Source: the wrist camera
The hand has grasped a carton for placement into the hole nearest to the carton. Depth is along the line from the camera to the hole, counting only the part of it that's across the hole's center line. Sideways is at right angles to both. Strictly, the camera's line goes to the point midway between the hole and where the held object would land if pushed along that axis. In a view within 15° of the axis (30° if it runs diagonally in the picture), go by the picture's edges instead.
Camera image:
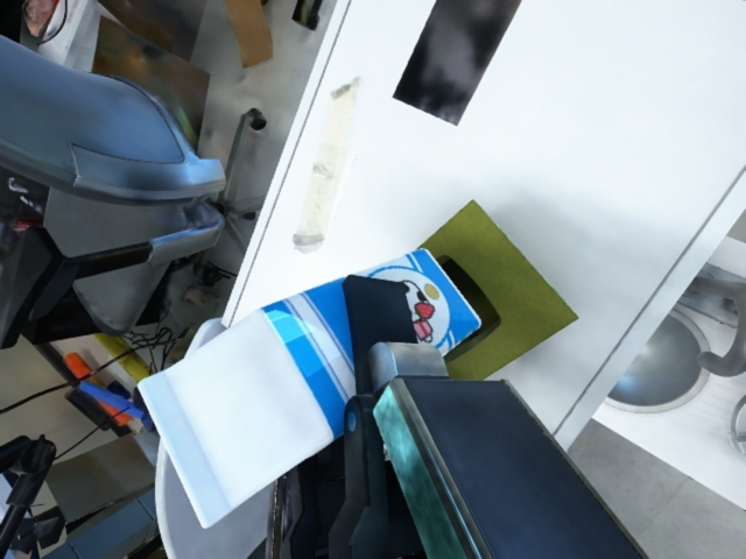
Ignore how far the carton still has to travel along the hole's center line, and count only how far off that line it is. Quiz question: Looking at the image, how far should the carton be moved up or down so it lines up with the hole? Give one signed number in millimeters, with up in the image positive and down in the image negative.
-6 mm

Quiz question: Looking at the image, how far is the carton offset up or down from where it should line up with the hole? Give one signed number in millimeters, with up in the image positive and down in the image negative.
+6 mm

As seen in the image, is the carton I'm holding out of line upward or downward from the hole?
upward

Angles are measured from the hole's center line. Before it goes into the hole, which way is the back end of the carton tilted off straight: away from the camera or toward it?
The back end is tilted 25° away from the camera.

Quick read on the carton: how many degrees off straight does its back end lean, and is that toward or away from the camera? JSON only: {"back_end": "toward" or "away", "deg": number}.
{"back_end": "away", "deg": 25}
